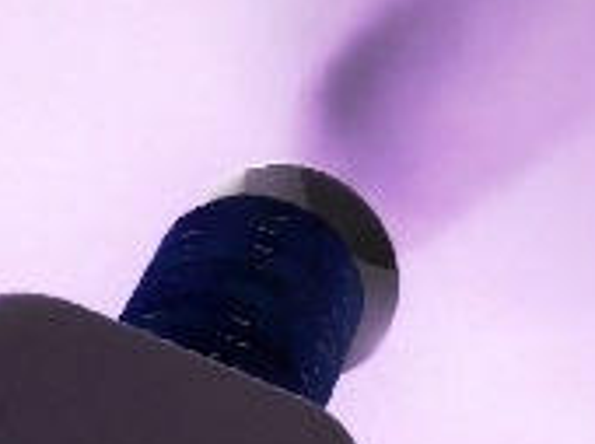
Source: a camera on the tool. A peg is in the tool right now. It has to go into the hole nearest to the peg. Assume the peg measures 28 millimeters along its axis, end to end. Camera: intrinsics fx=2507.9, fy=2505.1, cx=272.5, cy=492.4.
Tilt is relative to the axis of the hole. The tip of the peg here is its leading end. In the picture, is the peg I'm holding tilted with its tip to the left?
Yes
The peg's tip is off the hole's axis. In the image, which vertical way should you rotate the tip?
Down
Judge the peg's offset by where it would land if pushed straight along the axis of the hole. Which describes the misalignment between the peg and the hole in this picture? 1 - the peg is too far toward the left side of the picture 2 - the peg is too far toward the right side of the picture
2
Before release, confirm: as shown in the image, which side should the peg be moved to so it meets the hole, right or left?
Left
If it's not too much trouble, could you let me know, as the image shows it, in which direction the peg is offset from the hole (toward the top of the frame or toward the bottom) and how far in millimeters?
Toward the top of the frame, 2.1 mm
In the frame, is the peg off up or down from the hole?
up
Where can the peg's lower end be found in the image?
(259, 287)
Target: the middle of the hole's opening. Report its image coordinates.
(289, 274)
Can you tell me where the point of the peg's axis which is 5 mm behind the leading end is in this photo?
(228, 351)
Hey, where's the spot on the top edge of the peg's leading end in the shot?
(255, 188)
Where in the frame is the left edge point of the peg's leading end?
(154, 280)
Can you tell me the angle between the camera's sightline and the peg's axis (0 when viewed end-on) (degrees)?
30°
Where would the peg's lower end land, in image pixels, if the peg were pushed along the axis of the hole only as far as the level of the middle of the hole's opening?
(322, 228)
